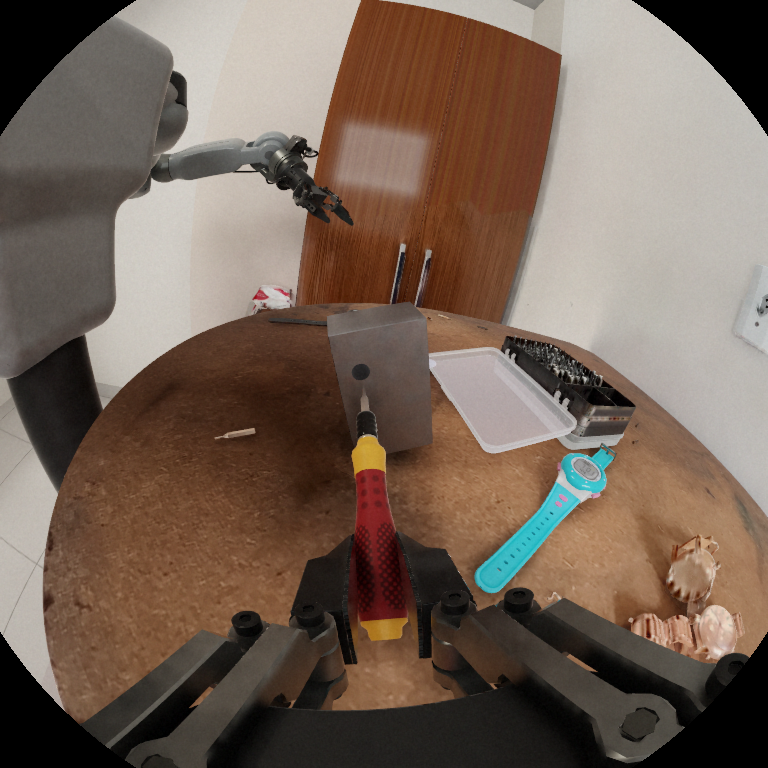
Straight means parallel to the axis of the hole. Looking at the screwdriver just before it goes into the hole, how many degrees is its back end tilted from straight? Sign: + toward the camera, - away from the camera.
-14°

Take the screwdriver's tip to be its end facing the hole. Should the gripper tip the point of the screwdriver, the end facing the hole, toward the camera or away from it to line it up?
Away from it

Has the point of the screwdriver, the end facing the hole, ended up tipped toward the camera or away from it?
Toward the camera

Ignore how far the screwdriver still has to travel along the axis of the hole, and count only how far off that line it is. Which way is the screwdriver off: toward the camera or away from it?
Away from the camera, 9 mm.

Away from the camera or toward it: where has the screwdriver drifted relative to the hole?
Away from it

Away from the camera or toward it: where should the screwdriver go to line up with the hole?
Toward it

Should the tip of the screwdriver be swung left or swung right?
It should be swung left.

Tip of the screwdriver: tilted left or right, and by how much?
Right by 7°
